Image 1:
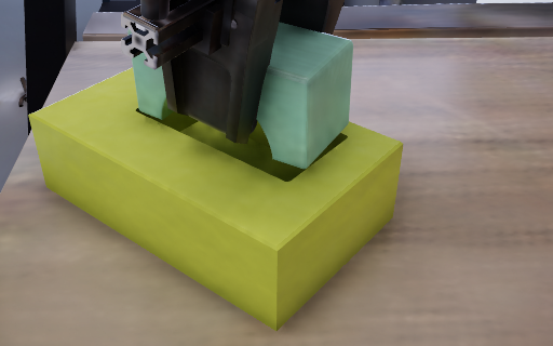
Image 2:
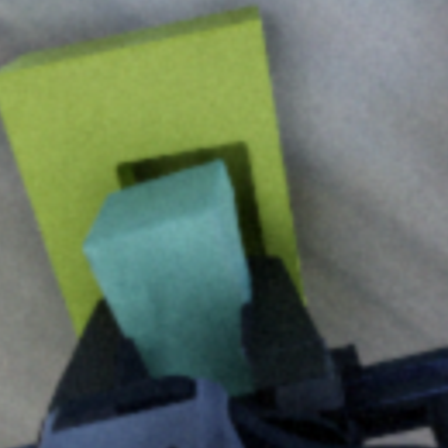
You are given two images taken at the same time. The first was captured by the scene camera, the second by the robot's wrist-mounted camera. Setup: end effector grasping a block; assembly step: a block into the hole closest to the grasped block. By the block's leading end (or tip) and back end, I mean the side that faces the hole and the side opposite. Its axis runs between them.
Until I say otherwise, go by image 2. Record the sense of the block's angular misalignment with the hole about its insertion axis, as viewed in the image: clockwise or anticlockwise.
anticlockwise

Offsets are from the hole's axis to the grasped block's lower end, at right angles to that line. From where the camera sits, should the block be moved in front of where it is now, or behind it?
in front

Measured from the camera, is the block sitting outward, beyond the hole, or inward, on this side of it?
Outward

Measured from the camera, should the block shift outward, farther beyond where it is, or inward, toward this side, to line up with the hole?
Inward
